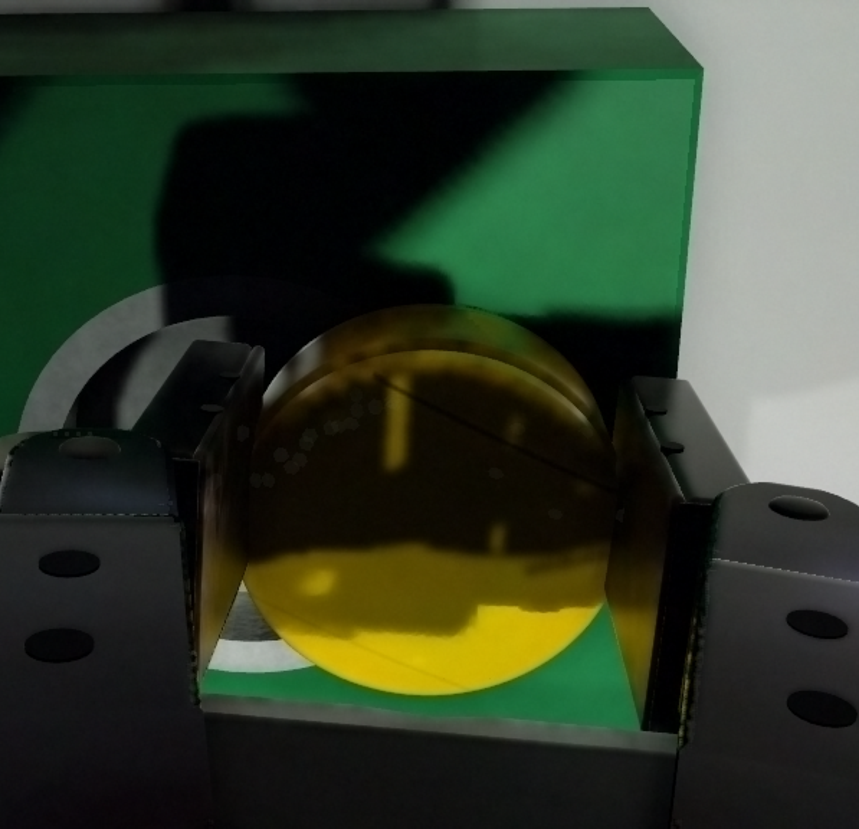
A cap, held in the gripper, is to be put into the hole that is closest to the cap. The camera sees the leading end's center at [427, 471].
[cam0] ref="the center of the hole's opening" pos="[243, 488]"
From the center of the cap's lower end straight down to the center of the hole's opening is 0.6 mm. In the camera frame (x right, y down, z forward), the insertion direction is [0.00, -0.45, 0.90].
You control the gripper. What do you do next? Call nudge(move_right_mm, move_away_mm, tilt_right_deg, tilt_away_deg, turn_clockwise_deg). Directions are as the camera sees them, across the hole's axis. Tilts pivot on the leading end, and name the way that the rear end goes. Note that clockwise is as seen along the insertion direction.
nudge(-20.1, 4.6, 0, -1, 0)

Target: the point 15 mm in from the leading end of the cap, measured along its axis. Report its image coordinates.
[429, 545]

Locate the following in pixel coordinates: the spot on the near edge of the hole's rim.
[252, 316]

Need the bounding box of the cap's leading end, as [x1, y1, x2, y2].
[246, 303, 609, 619]

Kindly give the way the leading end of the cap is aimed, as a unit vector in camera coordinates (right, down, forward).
[0.01, -0.46, 0.89]

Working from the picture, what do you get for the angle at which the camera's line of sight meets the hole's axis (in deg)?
30 deg

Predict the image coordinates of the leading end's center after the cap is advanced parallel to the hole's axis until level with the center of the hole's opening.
[427, 468]

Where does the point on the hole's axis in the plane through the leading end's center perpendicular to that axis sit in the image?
[242, 491]
